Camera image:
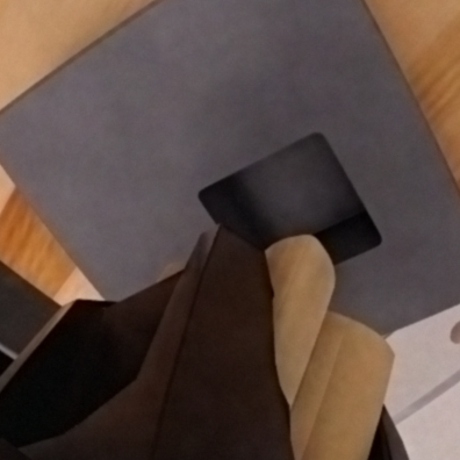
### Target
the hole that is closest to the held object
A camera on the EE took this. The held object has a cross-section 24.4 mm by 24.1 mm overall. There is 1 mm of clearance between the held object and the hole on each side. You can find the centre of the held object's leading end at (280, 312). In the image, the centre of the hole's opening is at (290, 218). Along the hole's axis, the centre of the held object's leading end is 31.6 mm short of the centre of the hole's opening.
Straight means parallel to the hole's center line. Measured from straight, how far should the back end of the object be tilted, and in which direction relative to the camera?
14°, toward the camera

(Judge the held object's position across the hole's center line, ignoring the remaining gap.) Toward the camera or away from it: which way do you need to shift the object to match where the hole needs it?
Away

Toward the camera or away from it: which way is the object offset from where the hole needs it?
Toward

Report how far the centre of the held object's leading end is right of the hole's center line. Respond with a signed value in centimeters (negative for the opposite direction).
0.01

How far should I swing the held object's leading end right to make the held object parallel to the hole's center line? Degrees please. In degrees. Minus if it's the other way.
-13

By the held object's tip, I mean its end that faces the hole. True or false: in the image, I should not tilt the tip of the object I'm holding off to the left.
False

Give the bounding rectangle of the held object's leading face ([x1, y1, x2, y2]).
[163, 230, 399, 368]

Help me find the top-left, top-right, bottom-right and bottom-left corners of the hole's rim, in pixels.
(193, 192), (320, 128), (385, 243), (265, 293)

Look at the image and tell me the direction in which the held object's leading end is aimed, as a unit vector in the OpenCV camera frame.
[0.34, -0.56, 0.75]

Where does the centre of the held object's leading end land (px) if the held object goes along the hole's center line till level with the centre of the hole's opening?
(293, 200)

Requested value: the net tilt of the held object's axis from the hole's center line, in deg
19°
